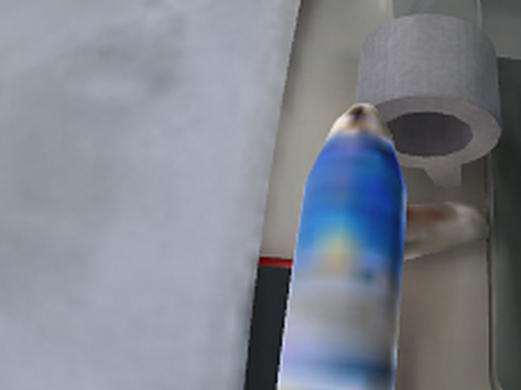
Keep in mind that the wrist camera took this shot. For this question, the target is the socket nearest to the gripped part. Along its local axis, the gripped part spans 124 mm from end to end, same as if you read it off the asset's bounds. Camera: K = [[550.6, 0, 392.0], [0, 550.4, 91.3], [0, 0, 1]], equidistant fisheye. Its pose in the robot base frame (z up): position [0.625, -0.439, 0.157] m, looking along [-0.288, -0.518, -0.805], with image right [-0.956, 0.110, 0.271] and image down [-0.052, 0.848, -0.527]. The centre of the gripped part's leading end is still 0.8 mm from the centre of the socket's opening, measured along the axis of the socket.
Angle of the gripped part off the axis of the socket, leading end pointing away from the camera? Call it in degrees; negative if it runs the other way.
0

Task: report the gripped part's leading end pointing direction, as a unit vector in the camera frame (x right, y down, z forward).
[0.07, -0.83, 0.56]

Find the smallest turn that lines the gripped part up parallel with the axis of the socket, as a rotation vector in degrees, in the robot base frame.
[0, 0, 1]

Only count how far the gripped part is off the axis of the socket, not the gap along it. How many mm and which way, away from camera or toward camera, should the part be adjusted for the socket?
13.4 mm away from the camera.

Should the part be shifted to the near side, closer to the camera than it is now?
No

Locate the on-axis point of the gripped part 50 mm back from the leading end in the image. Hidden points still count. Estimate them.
(343, 306)

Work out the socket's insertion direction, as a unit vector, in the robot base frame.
[-0.16, -0.99, 0.00]

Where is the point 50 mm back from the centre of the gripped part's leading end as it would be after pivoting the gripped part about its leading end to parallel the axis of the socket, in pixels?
(347, 306)

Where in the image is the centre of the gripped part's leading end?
(363, 109)

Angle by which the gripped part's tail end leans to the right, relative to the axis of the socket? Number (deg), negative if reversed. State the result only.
-1

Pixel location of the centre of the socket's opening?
(426, 136)

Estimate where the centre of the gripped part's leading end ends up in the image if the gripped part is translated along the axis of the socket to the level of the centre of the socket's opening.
(364, 106)

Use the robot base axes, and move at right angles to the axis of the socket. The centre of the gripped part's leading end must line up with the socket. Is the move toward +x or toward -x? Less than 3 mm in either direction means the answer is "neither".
-x
